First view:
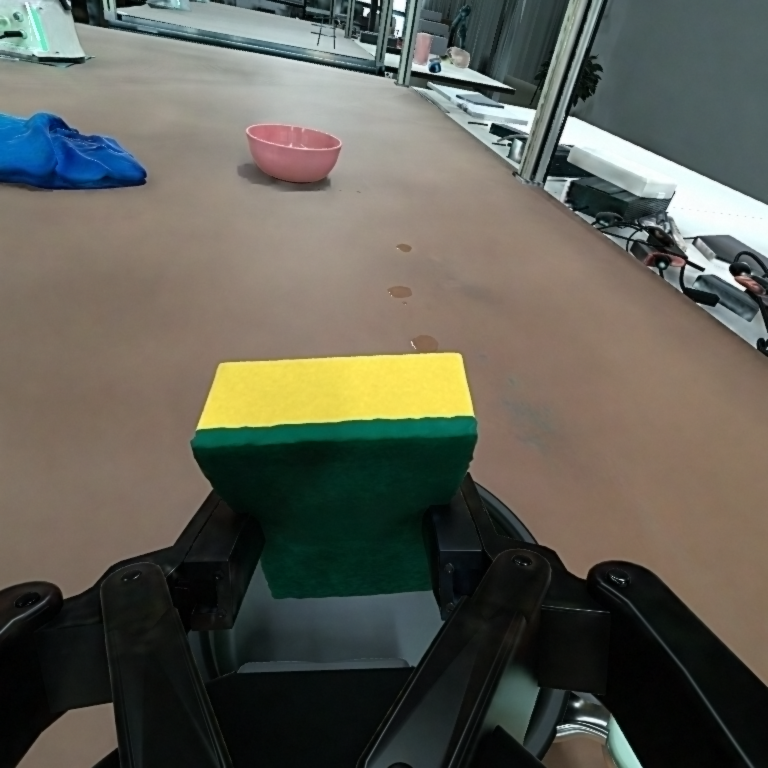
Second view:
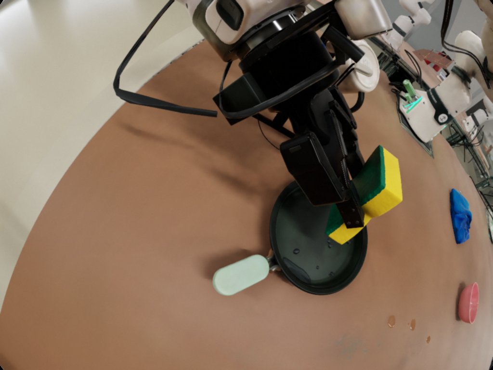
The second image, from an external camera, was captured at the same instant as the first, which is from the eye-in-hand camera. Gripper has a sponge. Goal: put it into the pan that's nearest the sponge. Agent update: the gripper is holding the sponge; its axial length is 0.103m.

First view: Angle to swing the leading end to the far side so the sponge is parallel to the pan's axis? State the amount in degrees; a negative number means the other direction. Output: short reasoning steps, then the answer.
Leading end at [349, 562]
50 mm back along its center line: [339, 498]
If it were straight, that would be at [368, 480]
The difference has a component of 23.0 px to the near side
At about 2.31 px/mm, that's 23.0 / 2.31 = 10.0 mm
Its tail end leans asin(10.0 / 50) = 12° that way, so its leading end points to the far side
Answer: -12

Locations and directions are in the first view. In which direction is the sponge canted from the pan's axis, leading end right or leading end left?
Right

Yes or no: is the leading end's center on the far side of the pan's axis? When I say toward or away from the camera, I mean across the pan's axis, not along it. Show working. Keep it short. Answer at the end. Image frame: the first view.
The first view: leading end at [349, 562], pan at [387, 582]
The second view: leading end at [338, 216], pan at [326, 233]
Let g be the gap along the axis, d the offset away from the first view's camera, and s the offset to the right in the first view
s ≈ -17.4 mm
In the first view it looks 2.1 mm out along the axis: 0.53 g + 0.84 d + 0.06 s = 2.1
In the second view it looks -15.7 mm across the axis (down is positive): 0.87 d + 0.5 s = -15.7
Solving: g = 18.7 mm, d = -8.0 mm
Answer: No
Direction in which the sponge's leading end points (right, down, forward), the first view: [0.02, 0.68, 0.73]
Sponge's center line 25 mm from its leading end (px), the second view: [349, 207]
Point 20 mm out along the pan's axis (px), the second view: [336, 230]
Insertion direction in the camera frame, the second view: [-0.27, 0.36, 0.89]
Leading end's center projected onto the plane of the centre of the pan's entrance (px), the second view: [329, 220]
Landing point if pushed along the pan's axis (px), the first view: [344, 586]

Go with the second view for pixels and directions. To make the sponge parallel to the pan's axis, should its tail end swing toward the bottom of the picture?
Yes

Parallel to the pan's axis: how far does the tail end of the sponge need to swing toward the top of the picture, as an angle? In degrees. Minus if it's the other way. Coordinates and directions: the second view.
-14
